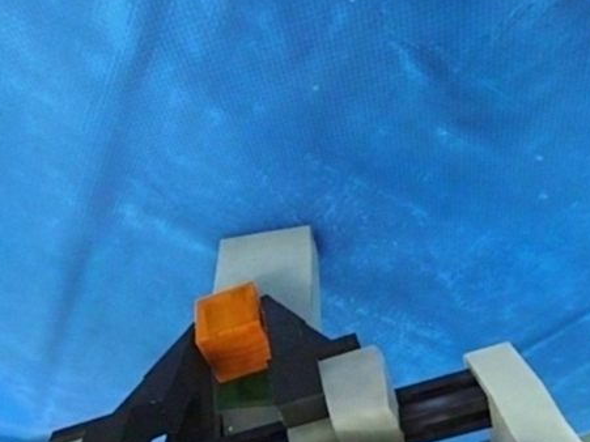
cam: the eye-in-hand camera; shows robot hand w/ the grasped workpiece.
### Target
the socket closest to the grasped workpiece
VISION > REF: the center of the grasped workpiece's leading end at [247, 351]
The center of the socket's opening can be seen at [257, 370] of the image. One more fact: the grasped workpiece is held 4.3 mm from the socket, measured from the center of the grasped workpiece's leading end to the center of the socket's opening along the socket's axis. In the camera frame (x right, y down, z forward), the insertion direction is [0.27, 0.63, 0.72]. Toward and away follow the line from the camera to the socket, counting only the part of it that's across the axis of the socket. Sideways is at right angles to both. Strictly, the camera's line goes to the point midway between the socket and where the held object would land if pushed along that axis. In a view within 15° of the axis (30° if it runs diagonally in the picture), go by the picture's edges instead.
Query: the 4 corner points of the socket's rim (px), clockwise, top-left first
[229, 347], [288, 340], [288, 397], [223, 402]
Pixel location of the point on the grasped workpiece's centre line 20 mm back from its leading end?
[229, 318]
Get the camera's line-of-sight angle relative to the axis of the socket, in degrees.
34°
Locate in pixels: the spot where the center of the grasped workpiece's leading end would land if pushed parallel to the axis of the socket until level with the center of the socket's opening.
[250, 357]
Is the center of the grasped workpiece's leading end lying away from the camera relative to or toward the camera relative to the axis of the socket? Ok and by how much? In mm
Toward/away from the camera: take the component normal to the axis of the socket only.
Away, 7.7 mm
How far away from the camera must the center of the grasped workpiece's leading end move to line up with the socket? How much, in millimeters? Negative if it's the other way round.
-7.7
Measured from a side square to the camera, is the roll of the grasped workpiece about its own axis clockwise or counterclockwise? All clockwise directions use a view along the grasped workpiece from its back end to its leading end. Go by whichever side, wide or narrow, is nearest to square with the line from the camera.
Clockwise
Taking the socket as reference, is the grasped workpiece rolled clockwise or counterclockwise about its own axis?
Counterclockwise
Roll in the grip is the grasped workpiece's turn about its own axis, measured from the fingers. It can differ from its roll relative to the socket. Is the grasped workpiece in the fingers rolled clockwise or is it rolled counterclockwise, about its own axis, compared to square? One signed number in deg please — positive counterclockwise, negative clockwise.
1
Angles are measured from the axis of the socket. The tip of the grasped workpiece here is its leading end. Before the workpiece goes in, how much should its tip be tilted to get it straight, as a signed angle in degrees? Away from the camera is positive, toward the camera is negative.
+10°
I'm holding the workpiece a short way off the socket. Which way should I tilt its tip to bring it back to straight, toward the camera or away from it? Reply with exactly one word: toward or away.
away
